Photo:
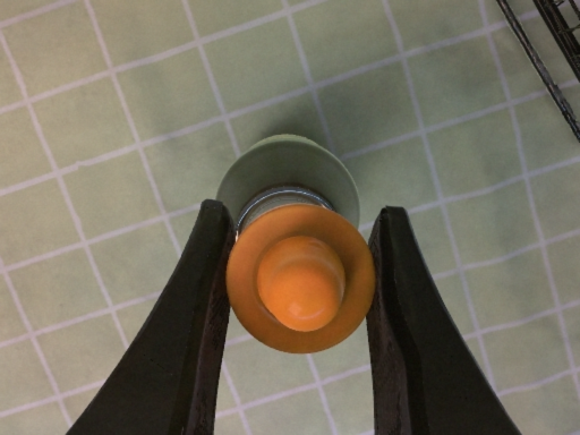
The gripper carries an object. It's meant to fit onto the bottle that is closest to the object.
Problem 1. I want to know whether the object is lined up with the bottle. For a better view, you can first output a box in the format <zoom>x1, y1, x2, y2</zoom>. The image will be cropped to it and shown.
<zoom>140, 125, 450, 435</zoom>
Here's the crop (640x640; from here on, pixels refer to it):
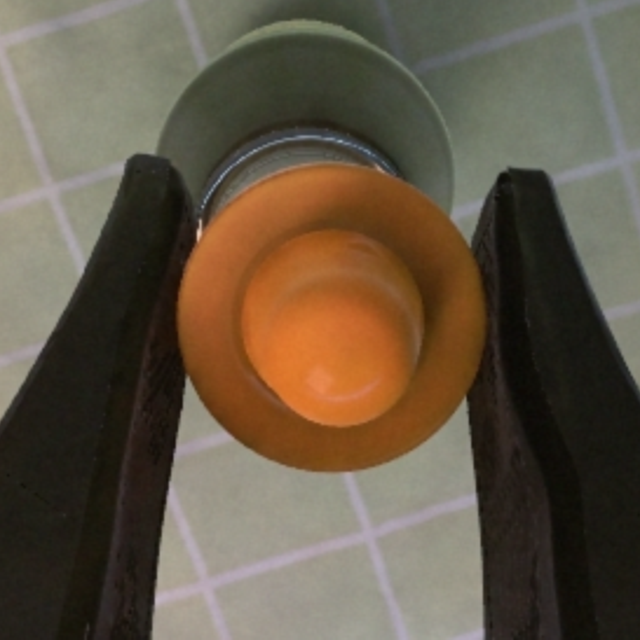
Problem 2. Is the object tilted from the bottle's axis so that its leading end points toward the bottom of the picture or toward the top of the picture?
down
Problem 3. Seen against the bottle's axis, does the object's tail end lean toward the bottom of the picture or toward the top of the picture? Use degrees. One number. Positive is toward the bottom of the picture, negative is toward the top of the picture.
-11
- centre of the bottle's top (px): [306, 247]
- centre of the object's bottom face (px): [327, 302]
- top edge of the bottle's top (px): [306, 153]
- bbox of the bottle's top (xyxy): [211, 153, 401, 338]
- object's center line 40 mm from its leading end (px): [340, 349]
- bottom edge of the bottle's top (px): [306, 338]
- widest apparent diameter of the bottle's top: 190 px
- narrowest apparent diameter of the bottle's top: 183 px
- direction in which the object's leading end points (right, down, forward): [-0.01, 0.01, 1.00]
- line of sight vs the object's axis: 5 deg
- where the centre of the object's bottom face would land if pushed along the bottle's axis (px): [322, 246]
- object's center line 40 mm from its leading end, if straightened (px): [342, 444]
